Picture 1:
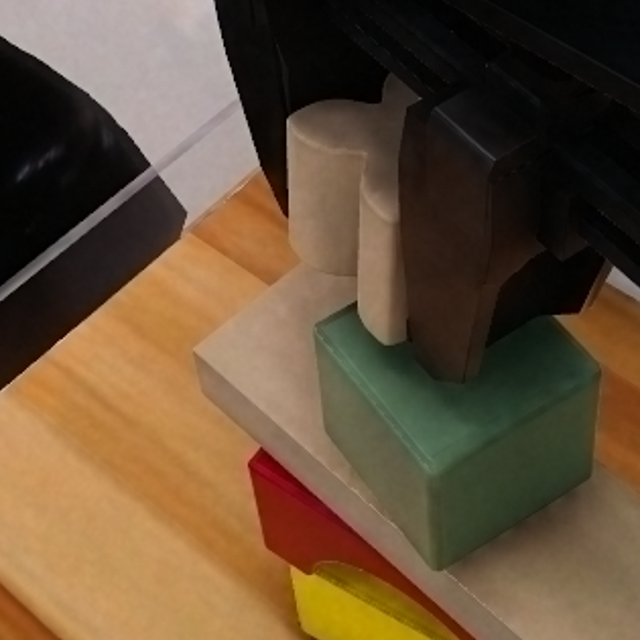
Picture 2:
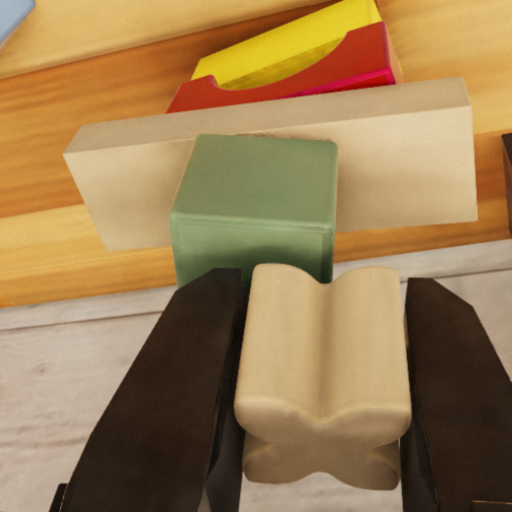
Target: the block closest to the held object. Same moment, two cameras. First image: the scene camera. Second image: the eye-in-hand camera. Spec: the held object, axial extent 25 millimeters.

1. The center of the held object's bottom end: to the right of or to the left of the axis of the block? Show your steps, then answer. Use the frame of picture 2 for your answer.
Leading end at (324, 308), block at (252, 284)
Gap along the axis ≈ 3.0 mm
Pushed straight on, it lands at (325, 295)
Its miss has a component of 73.8 px right
Scale that way ≈ 5.52 px/mm
Offset = 73.8 / 5.52 = 13.4 mm
Answer: right
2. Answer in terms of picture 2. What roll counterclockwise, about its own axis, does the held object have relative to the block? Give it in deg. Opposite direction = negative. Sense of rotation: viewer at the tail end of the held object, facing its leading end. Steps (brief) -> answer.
Across its leading end, its midline runs from (256, 304) to (394, 311)
Matched to the block, that would run from (256, 303) to (394, 312)
So it's rolled about 1° counterclockwise
Answer: +1
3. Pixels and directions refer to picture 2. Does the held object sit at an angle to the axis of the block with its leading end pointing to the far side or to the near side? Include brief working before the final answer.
If it were straight, the held object would be seen about 48° from end-on
It's seen about 53° from end-on
Its tail end leans 53 - 48 = 5° to the far side, so its leading end points to the near side
Answer: near side
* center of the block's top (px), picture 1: (453, 341)
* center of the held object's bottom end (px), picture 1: (404, 261)
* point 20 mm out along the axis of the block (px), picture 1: (453, 248)
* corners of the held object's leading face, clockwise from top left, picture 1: (284, 244), (423, 177), (529, 279), (384, 355)
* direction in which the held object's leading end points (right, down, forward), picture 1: [0.05, 0.71, 0.70]
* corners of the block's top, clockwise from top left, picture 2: (166, 218), (334, 228), (328, 343), (181, 332)
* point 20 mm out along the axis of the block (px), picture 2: (234, 379)
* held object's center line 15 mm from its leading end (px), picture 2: (322, 386)
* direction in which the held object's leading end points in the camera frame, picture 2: [0.08, -0.60, 0.79]
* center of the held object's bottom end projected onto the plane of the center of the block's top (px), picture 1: (405, 274)
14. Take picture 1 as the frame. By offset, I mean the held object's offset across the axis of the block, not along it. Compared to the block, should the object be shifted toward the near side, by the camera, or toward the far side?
Toward the near side, 11.7 mm.
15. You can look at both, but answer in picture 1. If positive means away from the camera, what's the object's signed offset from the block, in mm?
+11.7 mm
